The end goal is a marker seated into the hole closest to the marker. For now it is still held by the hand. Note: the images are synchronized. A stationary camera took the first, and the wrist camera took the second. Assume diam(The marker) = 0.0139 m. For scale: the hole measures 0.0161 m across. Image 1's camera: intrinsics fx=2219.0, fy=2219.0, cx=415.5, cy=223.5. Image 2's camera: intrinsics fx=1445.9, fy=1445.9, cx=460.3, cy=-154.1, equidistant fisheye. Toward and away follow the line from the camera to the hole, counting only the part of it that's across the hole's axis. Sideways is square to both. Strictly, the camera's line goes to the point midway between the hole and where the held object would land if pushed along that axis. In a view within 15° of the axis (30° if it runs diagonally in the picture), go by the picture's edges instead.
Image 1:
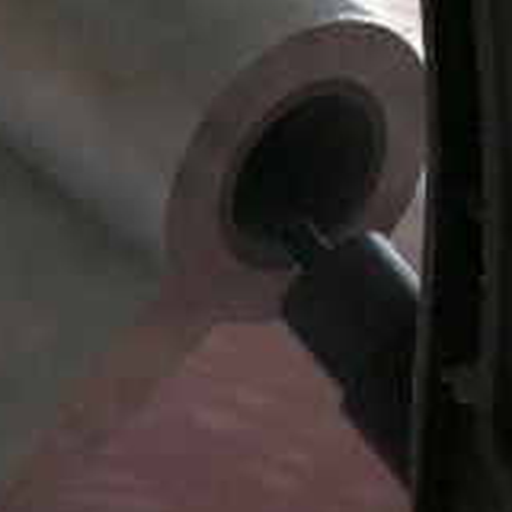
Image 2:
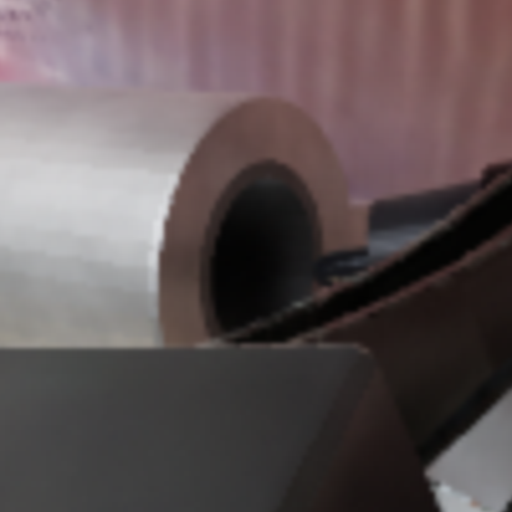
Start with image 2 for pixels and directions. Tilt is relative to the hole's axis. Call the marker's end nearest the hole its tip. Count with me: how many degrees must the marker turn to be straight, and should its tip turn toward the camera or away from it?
9 degrees, away from the camera.
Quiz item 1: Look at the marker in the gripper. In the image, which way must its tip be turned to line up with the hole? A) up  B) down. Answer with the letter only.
A
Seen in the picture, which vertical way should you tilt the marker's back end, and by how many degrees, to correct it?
Down, 14°
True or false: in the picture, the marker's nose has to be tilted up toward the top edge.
True
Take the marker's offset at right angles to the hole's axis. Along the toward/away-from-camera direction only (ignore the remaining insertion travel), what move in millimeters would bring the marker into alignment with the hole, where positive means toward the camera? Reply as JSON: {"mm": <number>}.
{"mm": 4.5}
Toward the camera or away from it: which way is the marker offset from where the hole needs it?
Away
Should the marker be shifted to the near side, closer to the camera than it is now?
Yes
